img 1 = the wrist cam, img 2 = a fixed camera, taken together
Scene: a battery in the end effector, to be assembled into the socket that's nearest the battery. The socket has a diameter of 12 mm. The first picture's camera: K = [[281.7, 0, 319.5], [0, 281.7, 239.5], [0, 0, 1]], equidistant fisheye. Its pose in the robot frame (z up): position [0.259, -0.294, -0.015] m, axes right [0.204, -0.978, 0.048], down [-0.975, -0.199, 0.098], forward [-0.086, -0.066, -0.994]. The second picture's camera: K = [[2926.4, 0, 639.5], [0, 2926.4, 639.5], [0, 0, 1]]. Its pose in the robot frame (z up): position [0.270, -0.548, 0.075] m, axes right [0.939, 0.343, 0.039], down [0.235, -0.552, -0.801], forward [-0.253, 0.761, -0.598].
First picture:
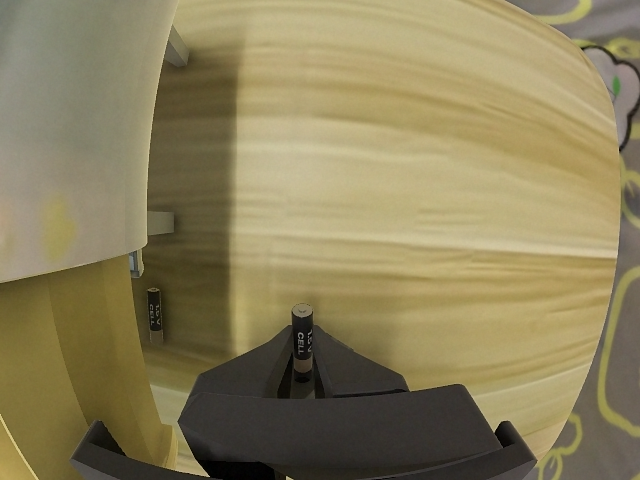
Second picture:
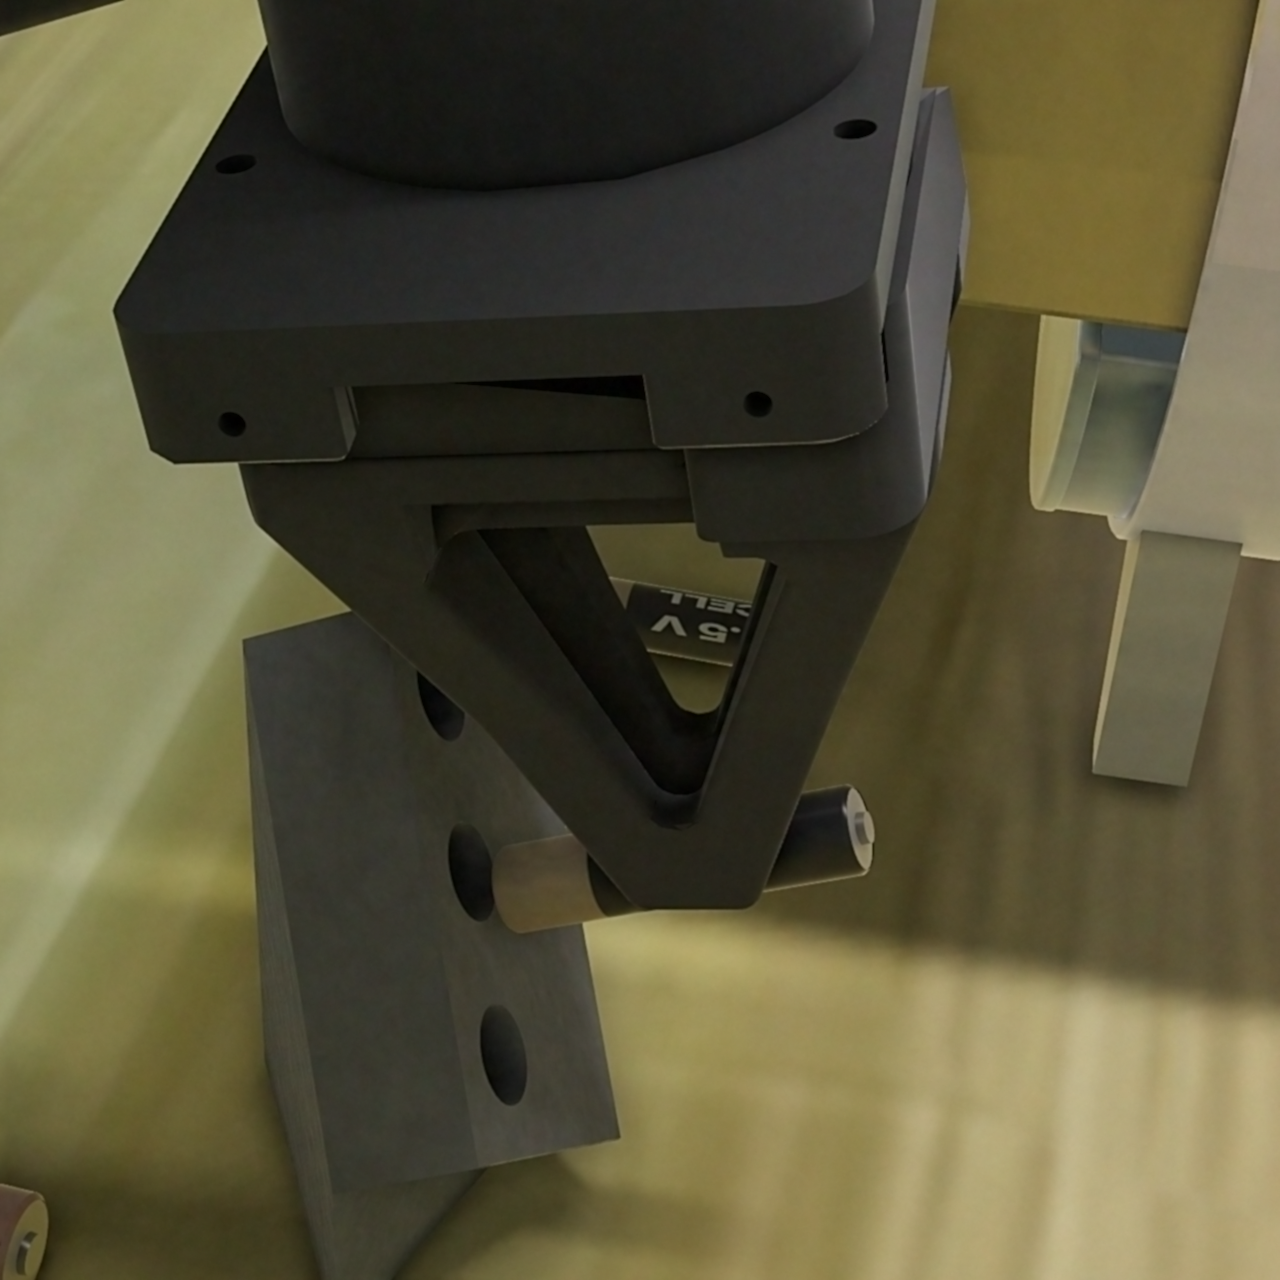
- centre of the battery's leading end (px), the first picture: [302, 365]
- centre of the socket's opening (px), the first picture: [302, 374]
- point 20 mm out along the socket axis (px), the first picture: [302, 354]
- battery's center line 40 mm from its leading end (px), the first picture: [302, 315]
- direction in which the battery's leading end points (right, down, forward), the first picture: [-0.04, 0.88, 0.47]
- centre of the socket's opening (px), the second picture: [472, 871]
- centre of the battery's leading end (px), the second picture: [508, 890]
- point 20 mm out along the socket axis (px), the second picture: [626, 837]
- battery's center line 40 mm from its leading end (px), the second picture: [831, 833]
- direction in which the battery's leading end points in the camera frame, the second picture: [-0.93, 0.19, 0.33]
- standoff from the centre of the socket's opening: 3 mm
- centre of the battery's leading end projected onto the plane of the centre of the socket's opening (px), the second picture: [484, 895]
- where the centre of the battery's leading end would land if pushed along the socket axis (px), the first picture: [302, 368]
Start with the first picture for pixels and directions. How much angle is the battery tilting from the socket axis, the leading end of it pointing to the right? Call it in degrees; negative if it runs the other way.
0
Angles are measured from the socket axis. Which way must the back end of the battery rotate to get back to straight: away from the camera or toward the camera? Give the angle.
Toward the camera, 3°
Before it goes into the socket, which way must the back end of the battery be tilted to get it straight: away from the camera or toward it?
The back end must be tilted 3° toward the camera.
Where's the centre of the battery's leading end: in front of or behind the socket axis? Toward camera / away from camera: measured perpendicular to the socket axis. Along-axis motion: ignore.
behind
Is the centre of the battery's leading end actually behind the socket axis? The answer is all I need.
yes
